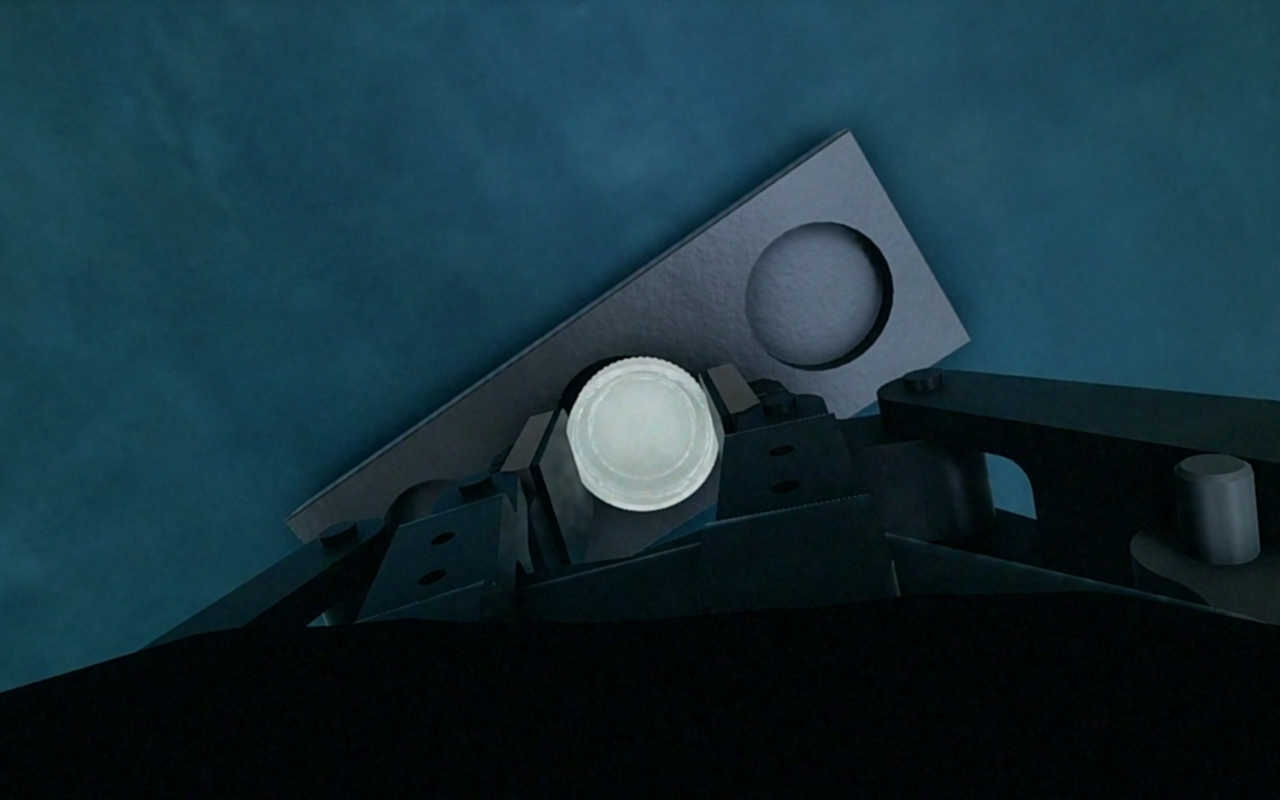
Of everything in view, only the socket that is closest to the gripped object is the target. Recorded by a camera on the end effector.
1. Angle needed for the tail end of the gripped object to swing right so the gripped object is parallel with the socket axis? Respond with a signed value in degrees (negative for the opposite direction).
0
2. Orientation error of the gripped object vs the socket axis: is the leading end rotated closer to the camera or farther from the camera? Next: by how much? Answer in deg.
0°
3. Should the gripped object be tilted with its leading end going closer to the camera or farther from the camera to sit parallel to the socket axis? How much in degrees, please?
0°
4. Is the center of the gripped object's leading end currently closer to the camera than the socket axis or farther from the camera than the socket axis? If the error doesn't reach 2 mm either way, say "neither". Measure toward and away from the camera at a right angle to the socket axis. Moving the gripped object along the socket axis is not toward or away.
neither
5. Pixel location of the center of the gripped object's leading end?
[642, 424]
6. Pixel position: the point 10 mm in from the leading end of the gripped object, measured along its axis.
[642, 438]
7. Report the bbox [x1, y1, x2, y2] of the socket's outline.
[555, 356, 697, 492]
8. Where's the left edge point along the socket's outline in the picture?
[554, 425]
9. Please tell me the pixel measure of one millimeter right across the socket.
4.8
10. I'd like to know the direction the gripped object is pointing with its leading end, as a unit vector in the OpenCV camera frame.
[-0.01, -0.24, 0.97]
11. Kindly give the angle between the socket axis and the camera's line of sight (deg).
16°
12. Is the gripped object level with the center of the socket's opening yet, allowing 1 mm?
yes
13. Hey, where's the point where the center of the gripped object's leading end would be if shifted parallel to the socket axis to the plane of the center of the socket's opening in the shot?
[642, 423]
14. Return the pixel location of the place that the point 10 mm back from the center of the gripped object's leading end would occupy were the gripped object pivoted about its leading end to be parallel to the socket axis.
[642, 438]
